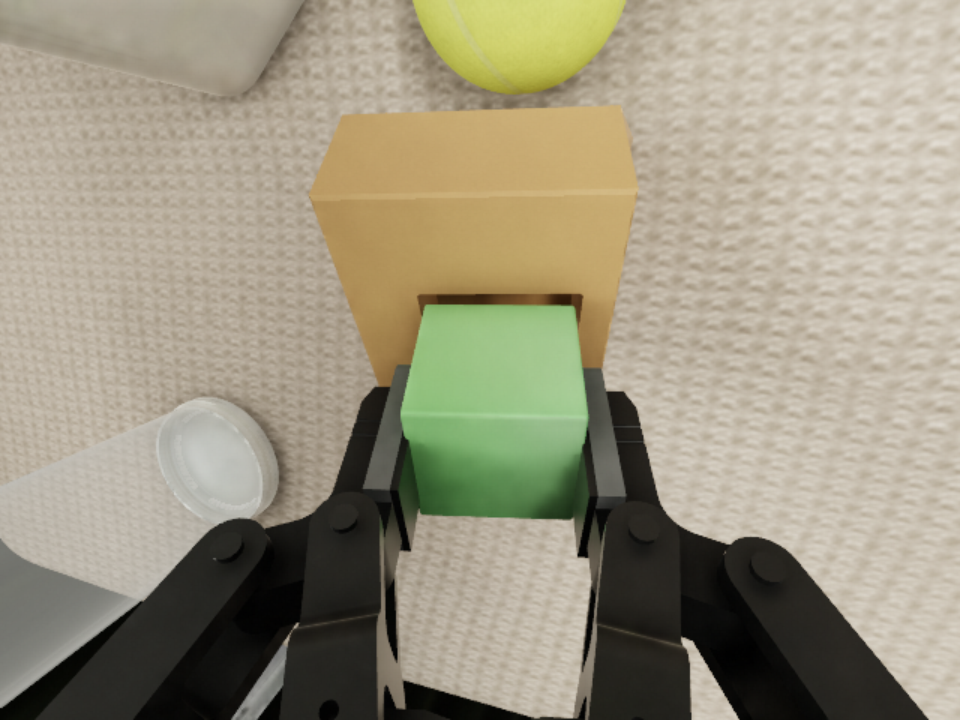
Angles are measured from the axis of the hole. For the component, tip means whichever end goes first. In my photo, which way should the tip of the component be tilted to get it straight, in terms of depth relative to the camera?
Toward the camera
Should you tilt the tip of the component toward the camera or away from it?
toward
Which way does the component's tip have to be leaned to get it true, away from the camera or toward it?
Toward
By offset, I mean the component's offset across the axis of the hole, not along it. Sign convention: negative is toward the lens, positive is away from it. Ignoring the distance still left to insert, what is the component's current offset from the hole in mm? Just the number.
-4
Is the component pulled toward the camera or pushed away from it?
pulled
